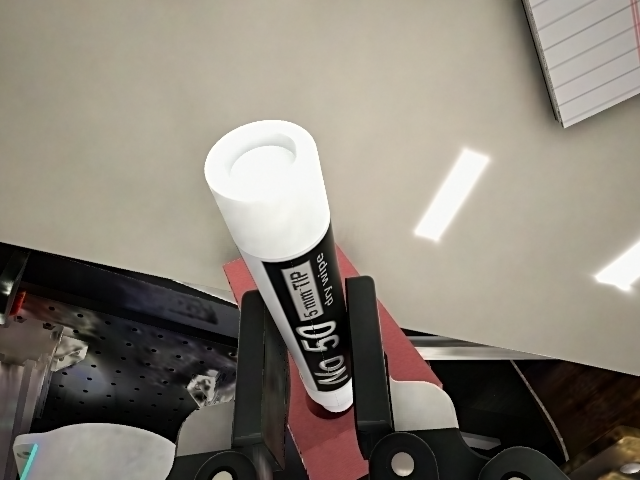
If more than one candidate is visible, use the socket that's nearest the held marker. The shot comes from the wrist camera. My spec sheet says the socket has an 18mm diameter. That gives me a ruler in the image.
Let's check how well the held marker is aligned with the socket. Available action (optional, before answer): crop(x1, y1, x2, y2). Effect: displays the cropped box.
crop(180, 190, 470, 480)
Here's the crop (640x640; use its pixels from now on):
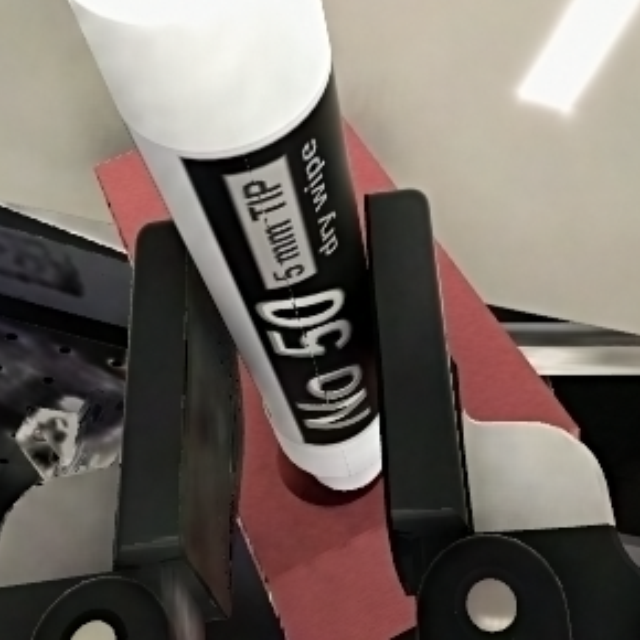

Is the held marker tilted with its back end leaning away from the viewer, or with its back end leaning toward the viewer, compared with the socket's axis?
toward

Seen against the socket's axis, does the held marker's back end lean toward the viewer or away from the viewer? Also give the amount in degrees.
toward, 11.4 degrees

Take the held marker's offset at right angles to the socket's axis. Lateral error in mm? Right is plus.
2 mm

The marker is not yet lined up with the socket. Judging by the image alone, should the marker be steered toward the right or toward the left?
Toward the left

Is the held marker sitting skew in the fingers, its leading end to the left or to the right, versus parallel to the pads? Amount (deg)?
right, 0.6 degrees

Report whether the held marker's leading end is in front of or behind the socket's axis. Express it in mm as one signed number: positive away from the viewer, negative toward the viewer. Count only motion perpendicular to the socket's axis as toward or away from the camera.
-7

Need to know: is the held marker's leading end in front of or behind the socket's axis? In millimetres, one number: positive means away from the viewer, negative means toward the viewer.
-7

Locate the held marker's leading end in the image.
(345, 449)

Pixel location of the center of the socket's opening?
(332, 453)

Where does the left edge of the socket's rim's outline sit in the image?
(277, 467)

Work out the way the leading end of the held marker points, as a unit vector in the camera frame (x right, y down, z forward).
[0.14, 0.61, 0.78]

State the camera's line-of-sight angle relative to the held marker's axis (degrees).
21.0 degrees

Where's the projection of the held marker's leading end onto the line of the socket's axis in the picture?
(323, 415)
